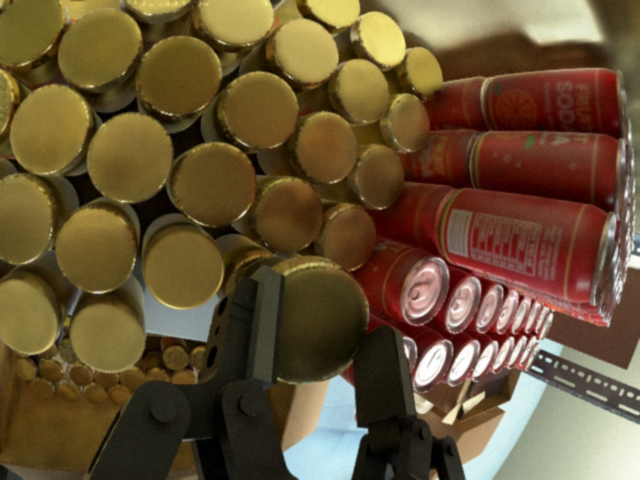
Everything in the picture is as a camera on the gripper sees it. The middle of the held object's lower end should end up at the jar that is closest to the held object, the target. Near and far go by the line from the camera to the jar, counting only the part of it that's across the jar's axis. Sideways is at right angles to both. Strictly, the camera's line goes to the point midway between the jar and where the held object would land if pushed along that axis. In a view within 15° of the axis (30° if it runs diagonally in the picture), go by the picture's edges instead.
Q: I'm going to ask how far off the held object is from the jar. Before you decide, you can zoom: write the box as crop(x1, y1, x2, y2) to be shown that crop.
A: crop(120, 140, 460, 480)
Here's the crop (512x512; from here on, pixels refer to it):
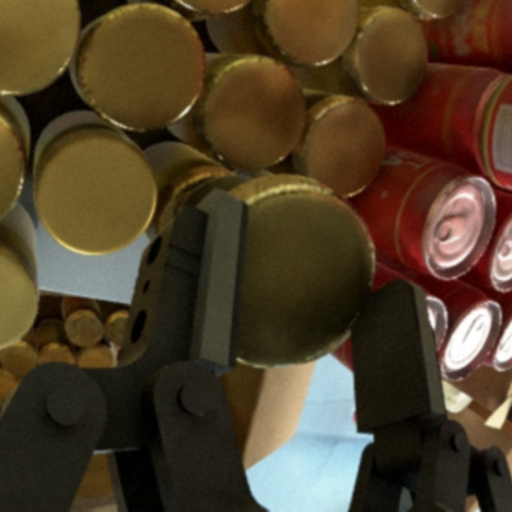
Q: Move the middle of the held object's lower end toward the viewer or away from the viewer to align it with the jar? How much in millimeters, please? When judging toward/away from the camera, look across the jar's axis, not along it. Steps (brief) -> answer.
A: Leading end at (275, 269), jar at (316, 306)
Gap along the axis ≈ 7.0 mm
Pushed straight on, it lands at (263, 259)
Its miss has a component of 70.4 px toward the viewer
Scale that way ≈ 2.61 px/mm
Offset = 70.4 / 2.61 = 27.0 mm
Answer: Away, 27.0 mm
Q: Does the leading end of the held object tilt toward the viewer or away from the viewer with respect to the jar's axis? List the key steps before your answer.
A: If it were straight, the held object would be seen about 38° from end-on
It's seen about 31° from end-on
Its back end leans 38 - 31 = 7° toward the viewer, so its leading end points away from the viewer
Answer: Away
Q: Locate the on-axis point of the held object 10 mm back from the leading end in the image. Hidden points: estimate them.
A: (291, 283)
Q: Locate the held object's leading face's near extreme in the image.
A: (206, 208)
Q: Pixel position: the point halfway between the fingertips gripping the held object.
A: (307, 275)
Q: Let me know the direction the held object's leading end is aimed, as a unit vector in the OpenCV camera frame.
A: [-0.43, -0.13, 0.89]
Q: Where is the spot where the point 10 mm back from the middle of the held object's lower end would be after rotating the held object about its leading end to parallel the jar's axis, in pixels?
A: (295, 284)
